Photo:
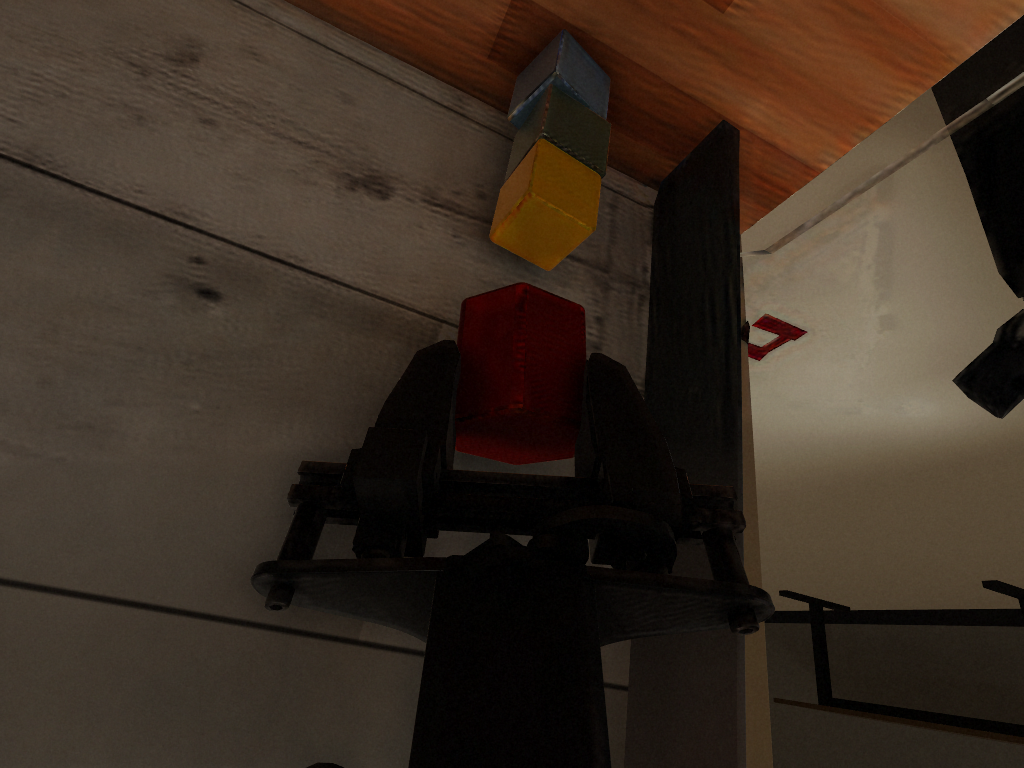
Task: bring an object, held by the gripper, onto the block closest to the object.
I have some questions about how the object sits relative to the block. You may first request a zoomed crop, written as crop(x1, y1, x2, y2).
crop(380, 50, 780, 450)
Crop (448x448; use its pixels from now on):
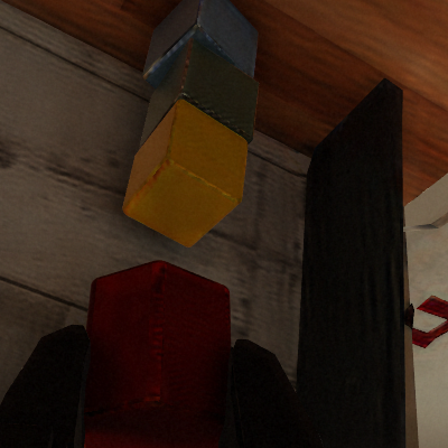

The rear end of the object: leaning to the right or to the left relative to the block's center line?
Right

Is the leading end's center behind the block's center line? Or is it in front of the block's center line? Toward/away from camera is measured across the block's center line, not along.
In front

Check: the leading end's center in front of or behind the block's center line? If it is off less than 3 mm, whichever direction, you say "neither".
In front
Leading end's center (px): [158, 305]
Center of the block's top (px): [179, 209]
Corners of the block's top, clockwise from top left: [165, 160], [241, 203], [190, 250], [121, 214]
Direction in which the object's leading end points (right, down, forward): [0.04, -0.88, 0.47]
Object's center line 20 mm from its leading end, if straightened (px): [147, 366]
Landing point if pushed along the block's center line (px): [178, 197]
